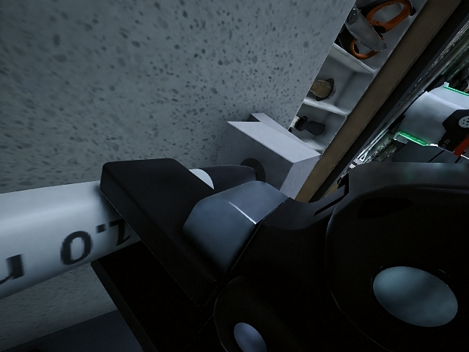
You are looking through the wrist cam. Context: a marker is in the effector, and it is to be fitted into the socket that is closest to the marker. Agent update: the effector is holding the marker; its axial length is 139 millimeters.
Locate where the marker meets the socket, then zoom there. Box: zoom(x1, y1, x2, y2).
zoom(180, 120, 290, 230)
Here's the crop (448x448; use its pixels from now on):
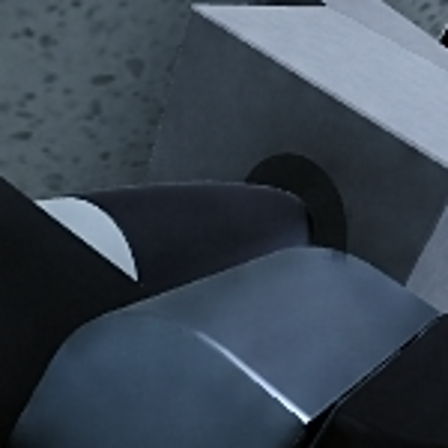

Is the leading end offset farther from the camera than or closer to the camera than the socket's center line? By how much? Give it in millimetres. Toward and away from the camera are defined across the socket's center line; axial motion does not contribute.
closer, 0.2 mm

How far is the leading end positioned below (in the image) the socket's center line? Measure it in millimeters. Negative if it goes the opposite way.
-0.3

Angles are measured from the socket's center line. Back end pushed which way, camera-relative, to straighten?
Away from the camera.

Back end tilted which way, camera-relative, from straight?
Toward the camera.

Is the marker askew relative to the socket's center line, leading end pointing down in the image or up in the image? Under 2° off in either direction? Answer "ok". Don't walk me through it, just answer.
ok

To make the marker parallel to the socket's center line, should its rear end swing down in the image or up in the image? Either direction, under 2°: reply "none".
none

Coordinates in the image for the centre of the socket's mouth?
(287, 230)

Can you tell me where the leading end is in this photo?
(280, 230)

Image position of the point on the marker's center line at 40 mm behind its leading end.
(132, 273)

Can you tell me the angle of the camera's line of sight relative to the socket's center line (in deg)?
42°

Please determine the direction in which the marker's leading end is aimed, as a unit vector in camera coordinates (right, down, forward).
[0.52, -0.13, 0.84]

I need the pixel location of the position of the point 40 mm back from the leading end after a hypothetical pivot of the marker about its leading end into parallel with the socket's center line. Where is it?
(85, 290)

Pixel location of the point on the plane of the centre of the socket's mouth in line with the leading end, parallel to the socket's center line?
(287, 228)

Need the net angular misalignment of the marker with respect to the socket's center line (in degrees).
14°
